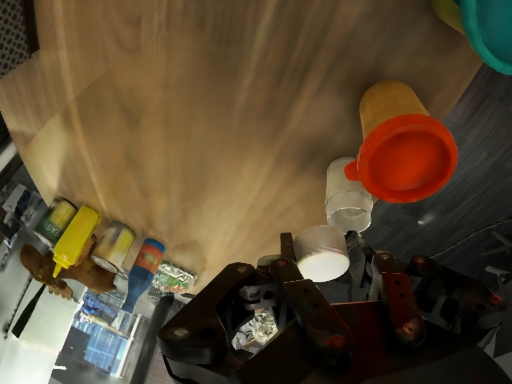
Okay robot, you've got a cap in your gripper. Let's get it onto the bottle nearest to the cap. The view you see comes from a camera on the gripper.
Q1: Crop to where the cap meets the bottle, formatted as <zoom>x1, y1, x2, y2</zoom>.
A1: <zoom>240, 170, 400, 330</zoom>
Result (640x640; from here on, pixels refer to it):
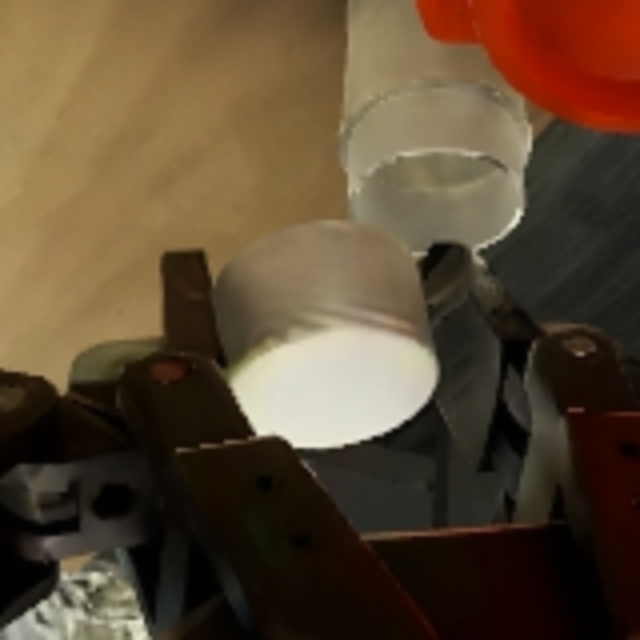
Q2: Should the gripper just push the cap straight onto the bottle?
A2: Not yet. Tilt the cap's tail end 11.5° left and 5.6° away from the camera, pivoting on its leading end. Shift the cap 0.019 m right and 0.002 m towards the camera. Then push it straight on.
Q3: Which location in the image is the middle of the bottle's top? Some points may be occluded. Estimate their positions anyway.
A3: (437, 207)
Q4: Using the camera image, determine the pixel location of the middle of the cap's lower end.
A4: (315, 290)
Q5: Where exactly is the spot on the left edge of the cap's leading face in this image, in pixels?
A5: (210, 303)
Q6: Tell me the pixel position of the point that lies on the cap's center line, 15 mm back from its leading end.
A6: (328, 369)
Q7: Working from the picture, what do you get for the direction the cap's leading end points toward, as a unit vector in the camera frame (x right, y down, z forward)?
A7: [0.03, -0.65, 0.76]
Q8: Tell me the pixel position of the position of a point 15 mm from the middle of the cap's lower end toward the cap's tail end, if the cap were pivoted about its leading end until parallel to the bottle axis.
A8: (308, 375)
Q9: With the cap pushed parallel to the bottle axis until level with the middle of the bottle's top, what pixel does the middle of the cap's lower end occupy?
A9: (321, 211)
